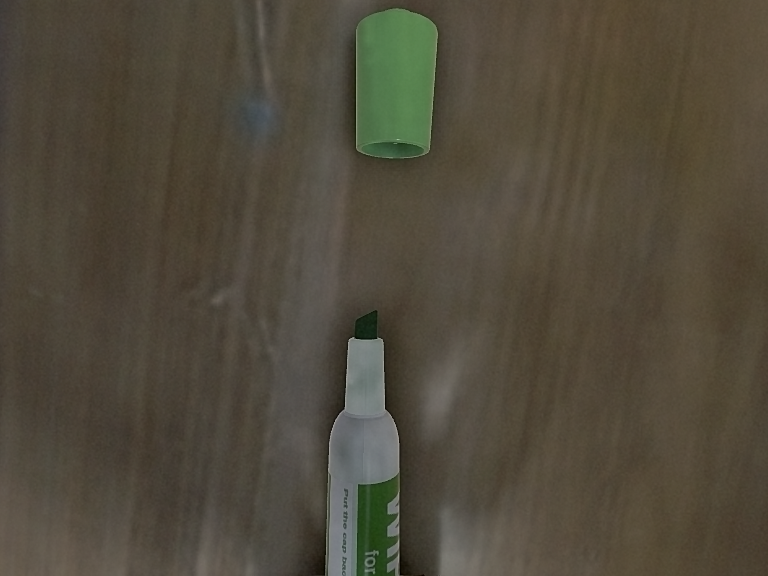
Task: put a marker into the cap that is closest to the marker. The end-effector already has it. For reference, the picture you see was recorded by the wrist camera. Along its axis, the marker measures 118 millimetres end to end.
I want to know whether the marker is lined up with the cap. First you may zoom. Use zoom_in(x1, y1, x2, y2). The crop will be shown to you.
zoom_in(240, 80, 700, 540)
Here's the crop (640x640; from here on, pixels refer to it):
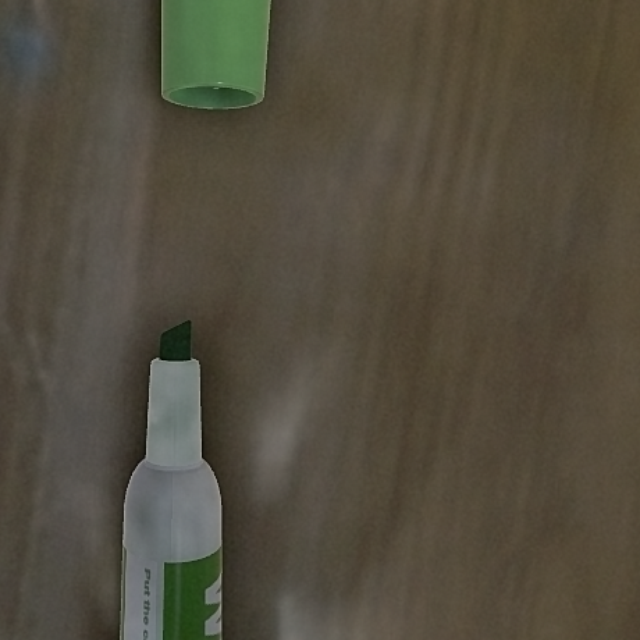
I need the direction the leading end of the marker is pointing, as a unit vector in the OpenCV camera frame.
[0.02, -1.00, -0.01]
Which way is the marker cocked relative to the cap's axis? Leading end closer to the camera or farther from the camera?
farther
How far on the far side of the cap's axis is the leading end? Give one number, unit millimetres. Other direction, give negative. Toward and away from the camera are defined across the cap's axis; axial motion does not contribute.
4.5
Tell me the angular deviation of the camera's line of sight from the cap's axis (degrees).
77°
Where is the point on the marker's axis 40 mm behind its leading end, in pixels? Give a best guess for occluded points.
(177, 562)
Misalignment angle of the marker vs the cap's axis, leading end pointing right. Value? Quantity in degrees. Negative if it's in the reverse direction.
-1
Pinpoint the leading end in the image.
(181, 319)
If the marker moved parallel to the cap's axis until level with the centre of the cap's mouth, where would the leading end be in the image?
(187, 103)
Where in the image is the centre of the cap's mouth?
(212, 97)
